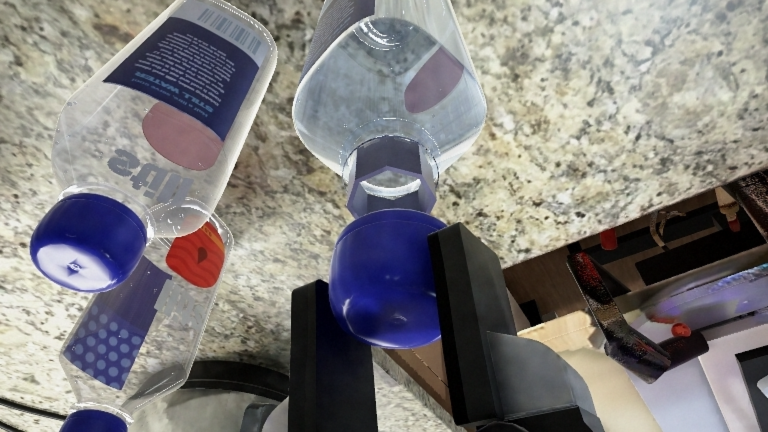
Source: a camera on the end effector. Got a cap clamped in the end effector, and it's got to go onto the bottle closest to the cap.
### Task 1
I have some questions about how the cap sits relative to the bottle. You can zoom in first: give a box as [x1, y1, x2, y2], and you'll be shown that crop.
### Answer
[250, 90, 530, 370]
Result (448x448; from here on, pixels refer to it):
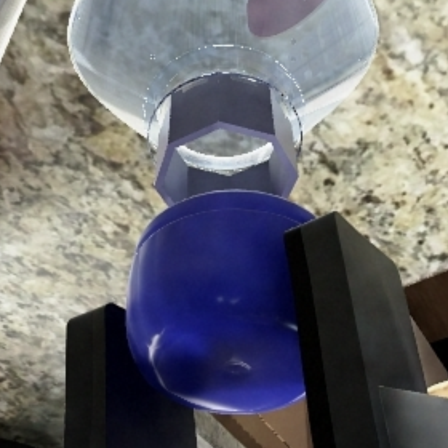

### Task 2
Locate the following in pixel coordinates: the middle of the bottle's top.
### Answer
(225, 181)

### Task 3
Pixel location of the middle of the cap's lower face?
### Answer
(236, 255)

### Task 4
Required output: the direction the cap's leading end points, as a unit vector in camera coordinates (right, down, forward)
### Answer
[0.03, -0.72, 0.69]

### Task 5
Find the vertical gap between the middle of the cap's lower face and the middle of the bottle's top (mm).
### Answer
24.4

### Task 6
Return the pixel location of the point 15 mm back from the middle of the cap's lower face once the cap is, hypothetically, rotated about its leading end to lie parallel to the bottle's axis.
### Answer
(239, 330)

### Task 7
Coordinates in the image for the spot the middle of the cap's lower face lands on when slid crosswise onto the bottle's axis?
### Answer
(227, 277)

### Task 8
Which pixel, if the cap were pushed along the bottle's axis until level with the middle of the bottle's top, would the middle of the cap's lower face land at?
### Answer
(233, 160)

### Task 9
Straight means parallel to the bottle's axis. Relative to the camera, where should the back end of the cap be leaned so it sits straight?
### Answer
Toward the camera

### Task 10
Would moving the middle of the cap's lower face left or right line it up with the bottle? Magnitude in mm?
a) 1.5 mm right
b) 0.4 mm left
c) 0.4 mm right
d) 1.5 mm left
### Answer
d

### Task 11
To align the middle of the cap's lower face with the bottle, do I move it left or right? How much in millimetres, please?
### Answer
1.5 mm left

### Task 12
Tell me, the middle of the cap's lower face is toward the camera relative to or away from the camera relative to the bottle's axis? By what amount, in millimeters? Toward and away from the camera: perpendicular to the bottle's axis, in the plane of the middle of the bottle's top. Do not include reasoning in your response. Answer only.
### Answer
4.8 mm toward

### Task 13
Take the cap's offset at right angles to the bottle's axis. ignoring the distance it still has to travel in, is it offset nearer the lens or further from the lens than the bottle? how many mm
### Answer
nearer the lens, 4.8 mm

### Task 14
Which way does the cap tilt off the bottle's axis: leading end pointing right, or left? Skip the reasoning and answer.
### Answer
Right
